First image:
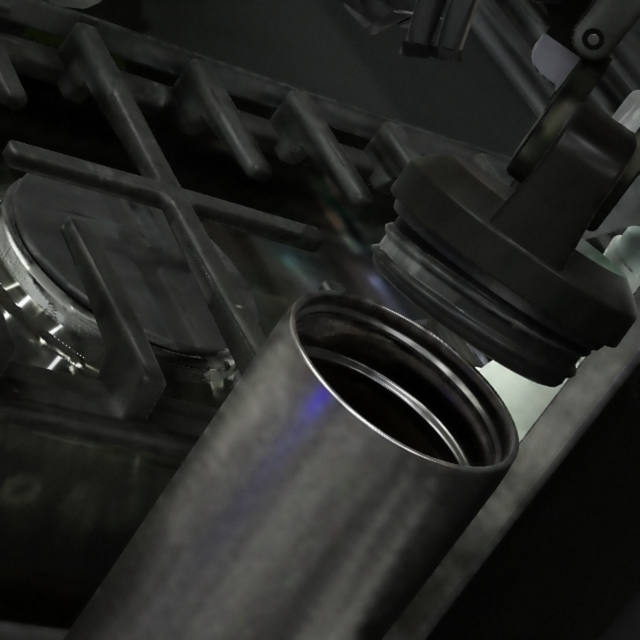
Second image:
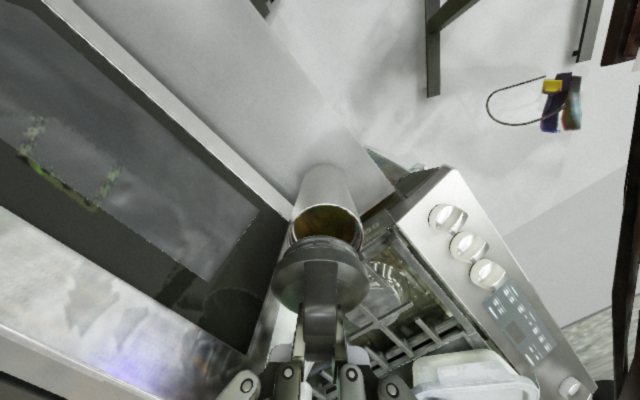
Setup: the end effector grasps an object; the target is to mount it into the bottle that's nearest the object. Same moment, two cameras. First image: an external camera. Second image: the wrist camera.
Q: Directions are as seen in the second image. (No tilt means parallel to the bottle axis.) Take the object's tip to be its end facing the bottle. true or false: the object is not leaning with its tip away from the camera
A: true

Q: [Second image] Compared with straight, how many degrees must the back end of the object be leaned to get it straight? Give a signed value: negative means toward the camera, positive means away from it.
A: -16°

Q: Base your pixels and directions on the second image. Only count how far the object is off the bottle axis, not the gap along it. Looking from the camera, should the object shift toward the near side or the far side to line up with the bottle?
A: Near side

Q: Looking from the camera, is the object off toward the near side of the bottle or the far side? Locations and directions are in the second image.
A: Far side

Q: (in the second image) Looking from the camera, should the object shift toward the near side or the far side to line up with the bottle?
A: Near side

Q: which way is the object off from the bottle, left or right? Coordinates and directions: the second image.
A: left

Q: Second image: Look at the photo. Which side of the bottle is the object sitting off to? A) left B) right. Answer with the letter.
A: A

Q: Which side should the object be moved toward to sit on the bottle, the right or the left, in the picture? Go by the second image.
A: right
